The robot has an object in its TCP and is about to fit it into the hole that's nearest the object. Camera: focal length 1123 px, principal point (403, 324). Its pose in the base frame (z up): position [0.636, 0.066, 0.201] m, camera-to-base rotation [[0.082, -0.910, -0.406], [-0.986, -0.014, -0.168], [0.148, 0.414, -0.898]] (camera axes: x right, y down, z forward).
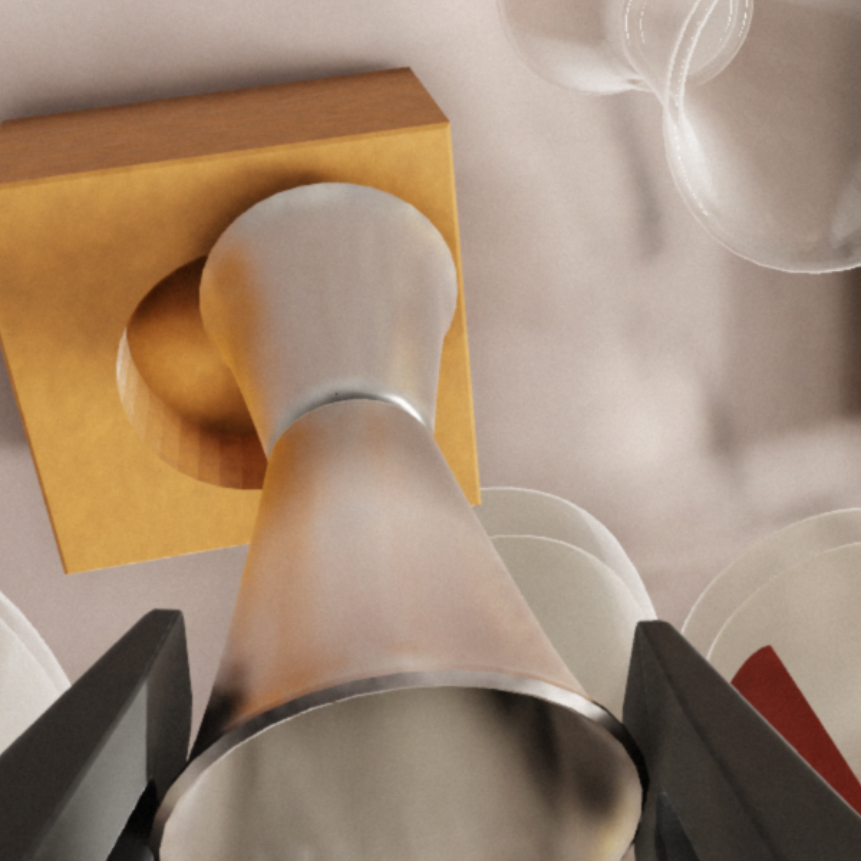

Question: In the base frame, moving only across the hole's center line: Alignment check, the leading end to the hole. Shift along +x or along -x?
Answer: -x
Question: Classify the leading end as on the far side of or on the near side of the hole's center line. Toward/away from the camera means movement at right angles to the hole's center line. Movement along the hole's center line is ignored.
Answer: near side
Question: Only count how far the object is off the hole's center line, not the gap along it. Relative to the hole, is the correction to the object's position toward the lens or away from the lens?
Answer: Away from the lens
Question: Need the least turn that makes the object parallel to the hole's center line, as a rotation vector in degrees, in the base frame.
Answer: [0, 9, 0]
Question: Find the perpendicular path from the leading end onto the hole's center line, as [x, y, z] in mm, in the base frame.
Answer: [-15.3, 10.4, 0.0]
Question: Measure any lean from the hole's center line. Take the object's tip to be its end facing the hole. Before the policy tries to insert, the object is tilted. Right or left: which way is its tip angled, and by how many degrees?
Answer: Right, 2 degrees
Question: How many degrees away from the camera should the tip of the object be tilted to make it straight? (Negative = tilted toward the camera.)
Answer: 9°
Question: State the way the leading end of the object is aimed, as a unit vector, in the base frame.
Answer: [0.16, 0.00, -0.99]
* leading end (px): (329, 296)
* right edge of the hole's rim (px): (391, 354)
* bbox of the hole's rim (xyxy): [116, 246, 391, 489]
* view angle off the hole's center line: 27°
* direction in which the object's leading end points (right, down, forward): [-0.13, -0.55, 0.82]
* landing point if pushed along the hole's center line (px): (327, 286)
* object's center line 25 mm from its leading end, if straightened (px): (346, 370)
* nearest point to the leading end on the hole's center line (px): (257, 385)
